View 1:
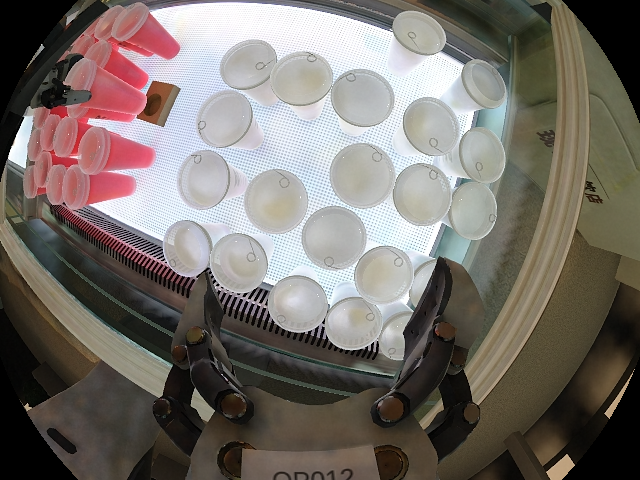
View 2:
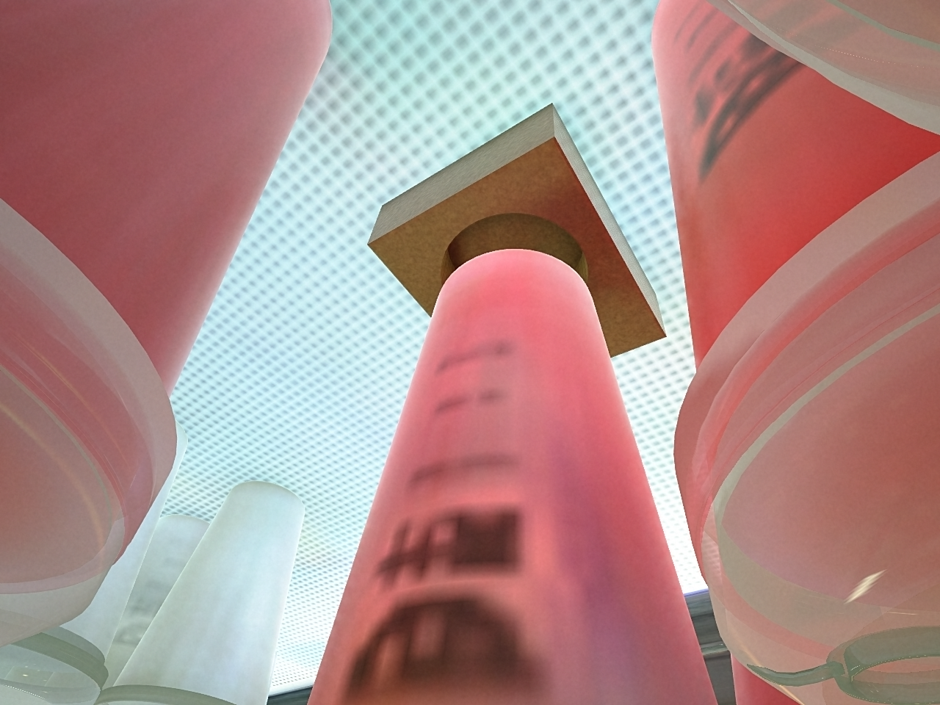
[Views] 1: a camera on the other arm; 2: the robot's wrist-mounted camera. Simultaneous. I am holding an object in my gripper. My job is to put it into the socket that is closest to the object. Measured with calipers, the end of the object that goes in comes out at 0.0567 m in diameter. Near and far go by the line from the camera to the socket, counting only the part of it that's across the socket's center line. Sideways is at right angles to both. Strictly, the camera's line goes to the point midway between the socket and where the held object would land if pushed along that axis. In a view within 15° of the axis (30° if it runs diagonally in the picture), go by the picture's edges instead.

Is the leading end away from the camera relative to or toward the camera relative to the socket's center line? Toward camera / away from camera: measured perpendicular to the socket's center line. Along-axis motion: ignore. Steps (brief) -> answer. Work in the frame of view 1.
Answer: View 1: leading end at (139, 104), socket at (152, 104)
View 2: leading end at (514, 312), socket at (513, 278)
Let g be the gap along the axis, d the offset away from view 1's camera, and s the offset downward in view 1
s ≈ 10.3 mm
In view 1 it looks 30.5 mm out along the axis: 0.72 g + 0.69 d - 0.01 s = 30.5
In view 2 it looks 11.4 mm out along the axis: 0.58 g - 0.38 d - 0.72 s = 11.4
Solving: g = 36.5 mm, d = 6.2 mm
=> away
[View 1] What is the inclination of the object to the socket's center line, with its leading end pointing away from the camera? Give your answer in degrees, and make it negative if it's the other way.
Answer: -1
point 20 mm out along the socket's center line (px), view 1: (147, 102)
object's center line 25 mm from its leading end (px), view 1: (132, 101)
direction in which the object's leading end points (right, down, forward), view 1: [0.04, -0.20, 0.98]
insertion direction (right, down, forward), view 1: [0.01, -0.21, 0.98]
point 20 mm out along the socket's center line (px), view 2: (512, 309)
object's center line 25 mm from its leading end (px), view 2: (513, 362)
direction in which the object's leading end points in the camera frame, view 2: [0.06, -0.67, 0.74]
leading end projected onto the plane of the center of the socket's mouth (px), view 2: (516, 253)
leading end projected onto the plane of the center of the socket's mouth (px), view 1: (148, 108)
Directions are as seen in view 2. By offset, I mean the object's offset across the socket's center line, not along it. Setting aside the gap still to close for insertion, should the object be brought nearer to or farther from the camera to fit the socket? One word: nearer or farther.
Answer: farther
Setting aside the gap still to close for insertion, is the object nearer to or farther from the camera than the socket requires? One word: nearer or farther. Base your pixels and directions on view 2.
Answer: nearer
